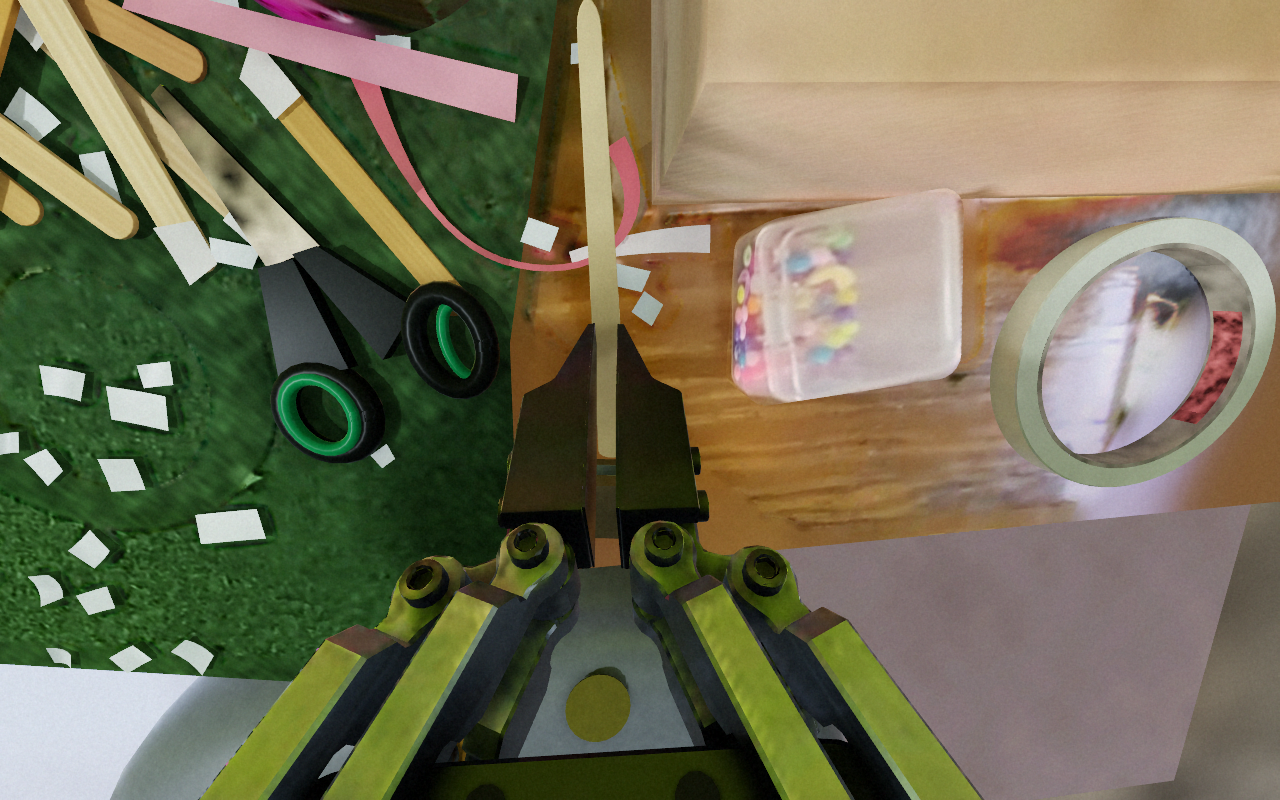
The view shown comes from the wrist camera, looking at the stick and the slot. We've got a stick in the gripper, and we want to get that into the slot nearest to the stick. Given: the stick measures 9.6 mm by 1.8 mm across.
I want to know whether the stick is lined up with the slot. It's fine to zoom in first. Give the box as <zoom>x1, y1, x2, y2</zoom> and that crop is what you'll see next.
<zoom>540, 350, 690, 500</zoom>
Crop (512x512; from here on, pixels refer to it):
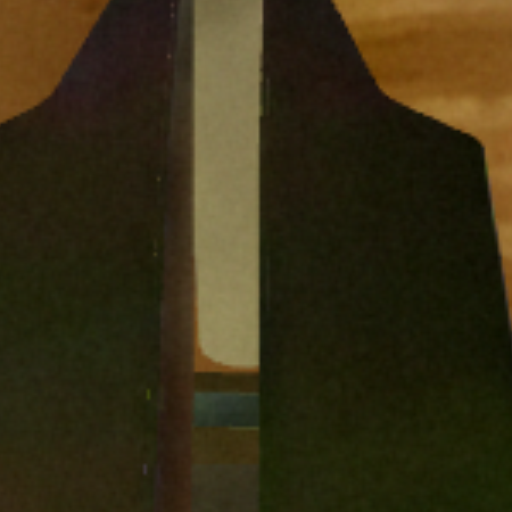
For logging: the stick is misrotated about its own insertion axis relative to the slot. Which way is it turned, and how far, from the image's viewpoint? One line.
counterclockwise 9 degrees
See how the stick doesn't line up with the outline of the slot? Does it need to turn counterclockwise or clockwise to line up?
clockwise
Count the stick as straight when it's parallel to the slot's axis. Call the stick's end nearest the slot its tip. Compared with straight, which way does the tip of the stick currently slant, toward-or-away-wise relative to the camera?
Toward the camera
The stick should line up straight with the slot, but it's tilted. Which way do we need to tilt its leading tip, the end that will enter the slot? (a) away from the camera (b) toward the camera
a
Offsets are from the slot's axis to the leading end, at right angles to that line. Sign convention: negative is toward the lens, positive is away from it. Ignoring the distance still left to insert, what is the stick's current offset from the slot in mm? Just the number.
2.8
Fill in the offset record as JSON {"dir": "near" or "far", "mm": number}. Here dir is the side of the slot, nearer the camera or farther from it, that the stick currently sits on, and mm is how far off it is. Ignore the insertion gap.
{"dir": "far", "mm": 2.8}
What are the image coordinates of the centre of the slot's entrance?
(206, 409)
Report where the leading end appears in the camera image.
(251, 361)
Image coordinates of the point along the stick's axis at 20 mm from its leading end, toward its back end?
(242, 200)
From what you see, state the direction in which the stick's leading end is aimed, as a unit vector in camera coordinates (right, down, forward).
[0.00, 0.78, 0.63]
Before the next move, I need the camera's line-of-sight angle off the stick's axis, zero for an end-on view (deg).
44
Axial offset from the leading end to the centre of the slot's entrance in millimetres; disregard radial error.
3.1 mm
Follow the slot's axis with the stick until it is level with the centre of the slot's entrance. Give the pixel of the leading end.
(252, 382)
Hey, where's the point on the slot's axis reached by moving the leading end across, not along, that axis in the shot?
(205, 389)
